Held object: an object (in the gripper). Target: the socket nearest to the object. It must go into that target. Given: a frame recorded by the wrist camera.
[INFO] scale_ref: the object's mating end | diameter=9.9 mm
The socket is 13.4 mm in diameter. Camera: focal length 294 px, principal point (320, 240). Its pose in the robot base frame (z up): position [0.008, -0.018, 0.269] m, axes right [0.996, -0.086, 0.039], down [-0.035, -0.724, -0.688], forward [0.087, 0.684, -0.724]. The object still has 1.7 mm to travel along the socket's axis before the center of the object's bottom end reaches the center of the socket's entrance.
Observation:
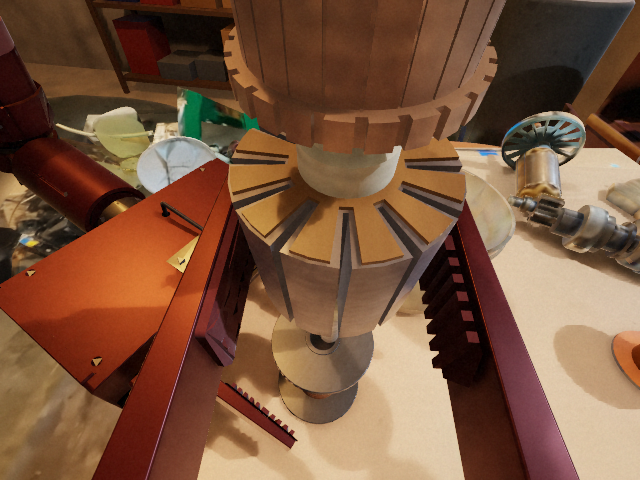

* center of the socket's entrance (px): (322, 337)
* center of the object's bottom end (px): (329, 333)
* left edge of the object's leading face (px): (320, 332)
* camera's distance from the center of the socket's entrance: 16.7 cm
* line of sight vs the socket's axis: 25.4°
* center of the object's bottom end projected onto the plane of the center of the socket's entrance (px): (329, 335)
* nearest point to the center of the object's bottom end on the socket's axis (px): (323, 336)
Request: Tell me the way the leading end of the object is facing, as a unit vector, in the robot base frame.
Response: [0.05, 0.18, -0.98]
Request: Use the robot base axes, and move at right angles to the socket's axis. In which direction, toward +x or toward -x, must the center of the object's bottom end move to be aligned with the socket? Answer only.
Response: -x
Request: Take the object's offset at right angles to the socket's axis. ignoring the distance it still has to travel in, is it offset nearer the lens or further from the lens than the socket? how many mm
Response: further from the lens, 1.8 mm
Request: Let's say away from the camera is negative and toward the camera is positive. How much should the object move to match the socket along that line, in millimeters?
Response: +1.8 mm
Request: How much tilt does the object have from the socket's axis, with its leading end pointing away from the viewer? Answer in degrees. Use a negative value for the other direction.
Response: +10.8
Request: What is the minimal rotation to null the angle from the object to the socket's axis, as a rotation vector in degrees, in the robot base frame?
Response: [-10, 3, 0]
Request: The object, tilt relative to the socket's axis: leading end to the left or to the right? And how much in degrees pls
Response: right, 0.8°
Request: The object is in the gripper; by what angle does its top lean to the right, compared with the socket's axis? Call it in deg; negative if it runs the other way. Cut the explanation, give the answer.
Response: -0.8
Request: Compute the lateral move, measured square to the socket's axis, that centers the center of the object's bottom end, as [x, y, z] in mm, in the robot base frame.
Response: [-3.5, -1.1, 0.0]
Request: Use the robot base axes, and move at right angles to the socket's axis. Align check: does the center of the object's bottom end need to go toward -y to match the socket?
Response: yes
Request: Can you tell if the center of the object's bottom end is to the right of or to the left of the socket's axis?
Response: right
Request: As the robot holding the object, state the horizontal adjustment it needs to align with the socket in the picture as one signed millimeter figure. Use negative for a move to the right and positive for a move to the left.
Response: +3.2 mm
